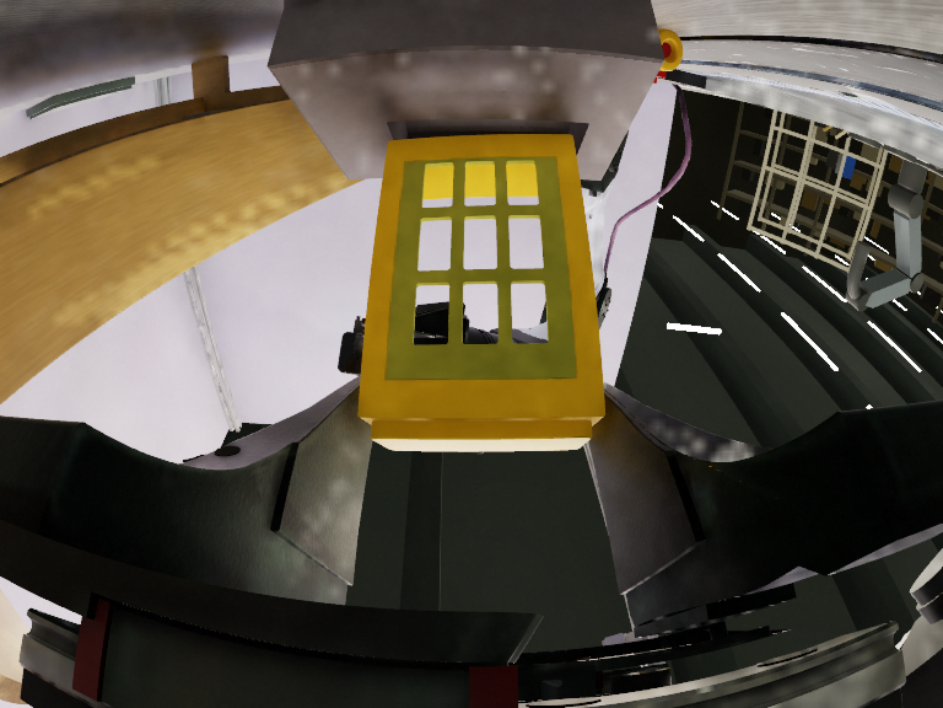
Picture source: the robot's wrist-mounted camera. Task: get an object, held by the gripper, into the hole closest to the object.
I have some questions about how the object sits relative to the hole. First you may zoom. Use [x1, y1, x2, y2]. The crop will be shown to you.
[180, 80, 690, 590]
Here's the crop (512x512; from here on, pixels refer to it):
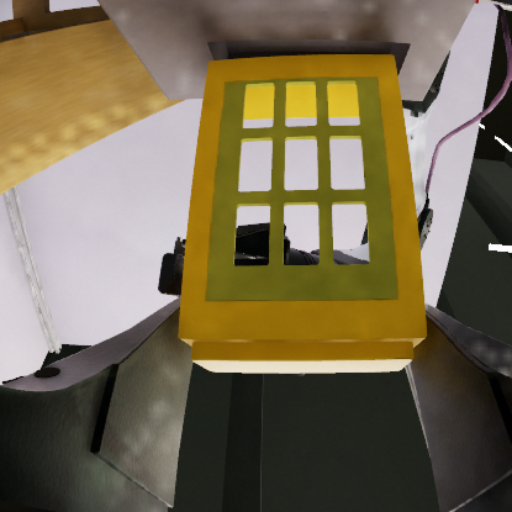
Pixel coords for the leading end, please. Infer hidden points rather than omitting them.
[302, 87]
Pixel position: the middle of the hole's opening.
[308, 66]
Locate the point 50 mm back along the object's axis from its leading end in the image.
[302, 207]
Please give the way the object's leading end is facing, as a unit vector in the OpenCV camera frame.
[0.01, -0.95, 0.31]
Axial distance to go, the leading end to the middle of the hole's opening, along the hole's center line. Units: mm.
7 mm
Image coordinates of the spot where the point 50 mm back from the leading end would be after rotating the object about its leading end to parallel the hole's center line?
[300, 220]
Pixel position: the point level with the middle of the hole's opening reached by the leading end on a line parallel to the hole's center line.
[302, 71]
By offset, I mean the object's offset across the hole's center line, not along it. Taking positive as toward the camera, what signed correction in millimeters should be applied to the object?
+4 mm
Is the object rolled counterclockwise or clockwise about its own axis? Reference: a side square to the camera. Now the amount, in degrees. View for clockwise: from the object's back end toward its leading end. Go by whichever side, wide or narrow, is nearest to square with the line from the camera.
counterclockwise, 2.9 degrees
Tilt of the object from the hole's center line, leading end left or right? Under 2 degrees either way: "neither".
neither
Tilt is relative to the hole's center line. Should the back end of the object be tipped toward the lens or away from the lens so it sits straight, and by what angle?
Away from the lens, 15.1°
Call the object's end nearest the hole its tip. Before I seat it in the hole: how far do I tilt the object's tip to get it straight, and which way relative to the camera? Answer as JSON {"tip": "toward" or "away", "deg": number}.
{"tip": "toward", "deg": 15.1}
